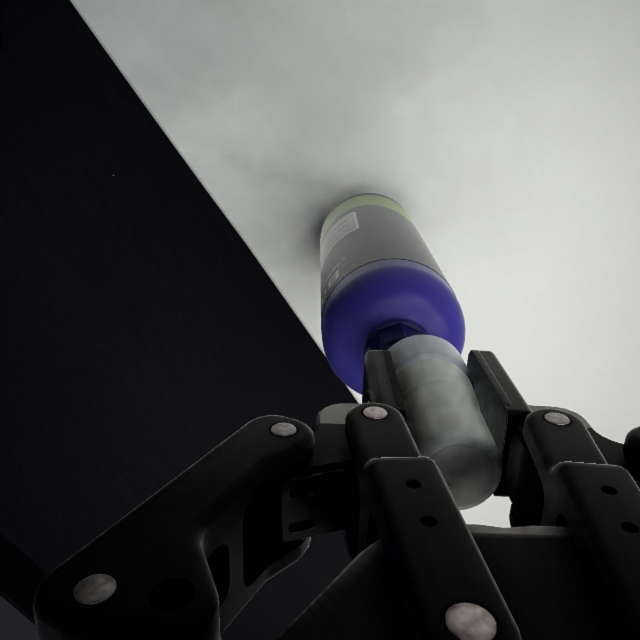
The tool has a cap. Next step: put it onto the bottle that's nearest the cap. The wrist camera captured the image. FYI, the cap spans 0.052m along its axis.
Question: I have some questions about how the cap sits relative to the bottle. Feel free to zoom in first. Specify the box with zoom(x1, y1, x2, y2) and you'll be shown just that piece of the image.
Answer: zoom(260, 210, 560, 510)
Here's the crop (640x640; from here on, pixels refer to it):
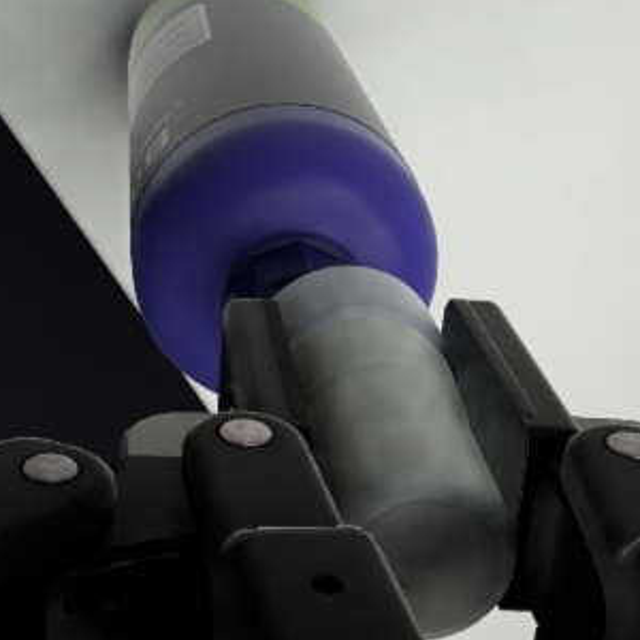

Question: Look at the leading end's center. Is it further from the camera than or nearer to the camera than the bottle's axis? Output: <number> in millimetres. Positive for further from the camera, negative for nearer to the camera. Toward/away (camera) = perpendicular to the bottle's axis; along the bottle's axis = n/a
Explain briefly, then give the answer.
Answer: Leading end at (342, 352), bottle at (302, 331)
Gap along the axis ≈ 15.4 mm
Pushed straight on, it lands at (326, 303)
Its miss has a component of 21.3 px nearer to the camera
Scale that way ≈ 6.21 px/mm
Offset = 21.3 / 6.21 = 3.4 mm
Final answer: -3.4

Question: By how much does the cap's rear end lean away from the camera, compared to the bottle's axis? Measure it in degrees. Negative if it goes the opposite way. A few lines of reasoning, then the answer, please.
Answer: Leading end at (342, 352)
50 mm back along its center line: (421, 560)
If it were straight, that would be at (418, 585)
The difference has a component of 23.3 px nearer to the camera
At about 8.37 px/mm, that's 23.3 / 8.37 = 2.8 mm
Its rear end leans asin(2.8 / 50) = 3° that way, so its leading end points further from the camera
Final answer: -3

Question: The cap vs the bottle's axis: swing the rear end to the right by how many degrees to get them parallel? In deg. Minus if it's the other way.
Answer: -1

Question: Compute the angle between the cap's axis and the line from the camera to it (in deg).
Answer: 26 degrees

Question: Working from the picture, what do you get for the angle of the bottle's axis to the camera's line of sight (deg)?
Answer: 27 degrees

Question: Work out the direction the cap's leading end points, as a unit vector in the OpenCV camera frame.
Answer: [0.00, -0.32, 0.95]
